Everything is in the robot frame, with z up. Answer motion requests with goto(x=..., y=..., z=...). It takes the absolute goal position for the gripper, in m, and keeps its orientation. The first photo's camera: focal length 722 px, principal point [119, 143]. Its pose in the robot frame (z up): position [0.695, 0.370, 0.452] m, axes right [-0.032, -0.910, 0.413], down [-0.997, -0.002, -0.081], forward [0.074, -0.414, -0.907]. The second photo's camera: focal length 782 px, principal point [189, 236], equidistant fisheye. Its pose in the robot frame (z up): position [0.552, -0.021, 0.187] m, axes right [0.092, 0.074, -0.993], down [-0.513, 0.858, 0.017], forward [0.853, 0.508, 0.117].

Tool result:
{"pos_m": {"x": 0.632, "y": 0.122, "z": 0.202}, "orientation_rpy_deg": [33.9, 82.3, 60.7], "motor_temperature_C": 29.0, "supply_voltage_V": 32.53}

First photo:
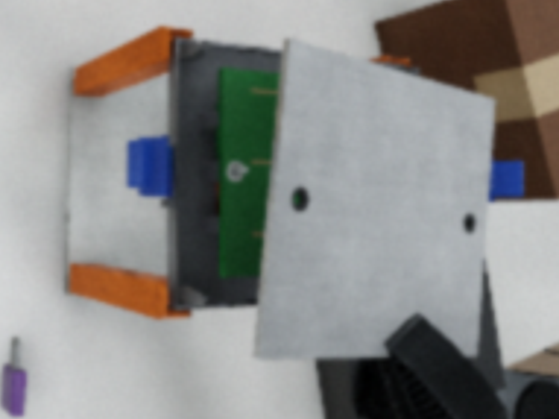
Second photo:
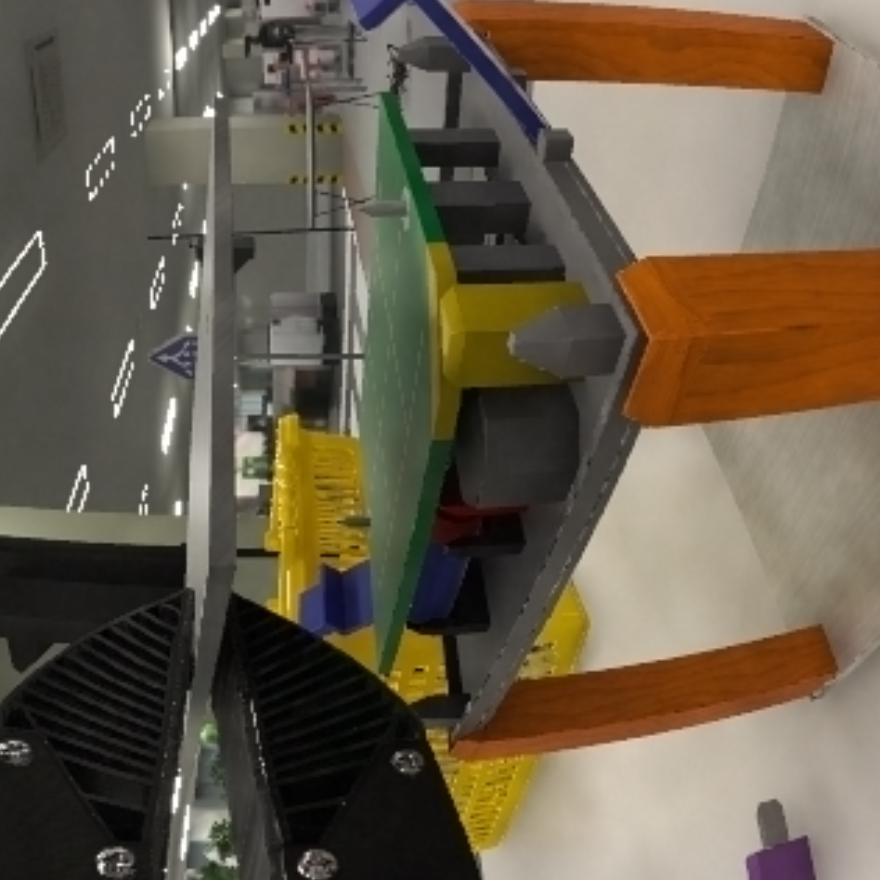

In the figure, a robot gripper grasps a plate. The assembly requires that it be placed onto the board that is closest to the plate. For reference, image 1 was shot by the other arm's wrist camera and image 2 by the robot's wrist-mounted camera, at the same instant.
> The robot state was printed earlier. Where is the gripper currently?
{"x": 0.632, "y": 0.122, "z": 0.202}
